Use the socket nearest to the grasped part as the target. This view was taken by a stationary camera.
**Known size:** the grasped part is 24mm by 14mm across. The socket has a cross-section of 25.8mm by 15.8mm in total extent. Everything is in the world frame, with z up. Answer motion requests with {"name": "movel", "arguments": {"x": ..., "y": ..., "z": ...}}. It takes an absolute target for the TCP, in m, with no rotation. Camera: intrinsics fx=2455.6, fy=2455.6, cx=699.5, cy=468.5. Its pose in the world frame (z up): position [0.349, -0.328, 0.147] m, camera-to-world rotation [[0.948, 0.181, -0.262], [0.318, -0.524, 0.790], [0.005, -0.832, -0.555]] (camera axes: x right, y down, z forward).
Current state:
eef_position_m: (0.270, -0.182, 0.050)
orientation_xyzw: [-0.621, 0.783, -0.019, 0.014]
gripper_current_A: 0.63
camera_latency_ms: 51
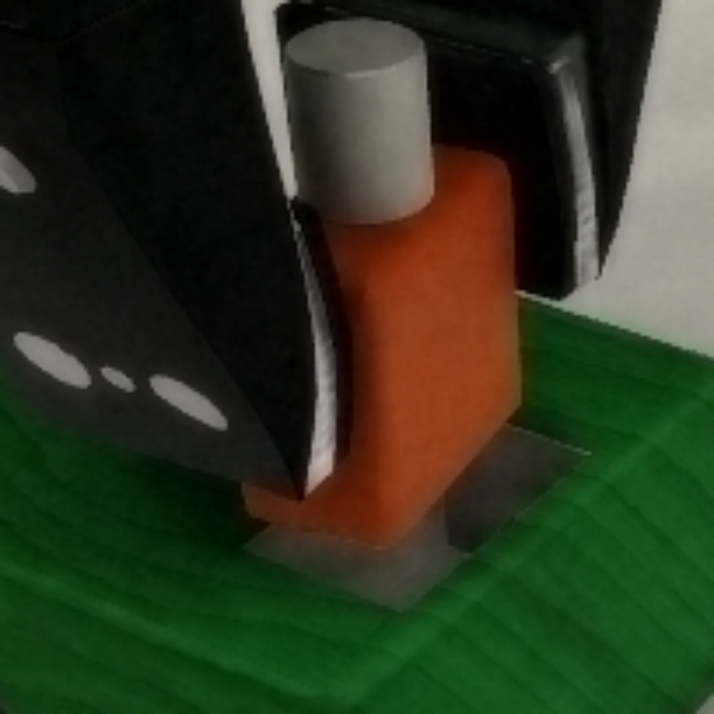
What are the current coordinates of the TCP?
(0.270, -0.182, 0.050)

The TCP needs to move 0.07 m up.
{"name": "movel", "arguments": {"x": 0.270, "y": -0.182, "z": 0.120}}
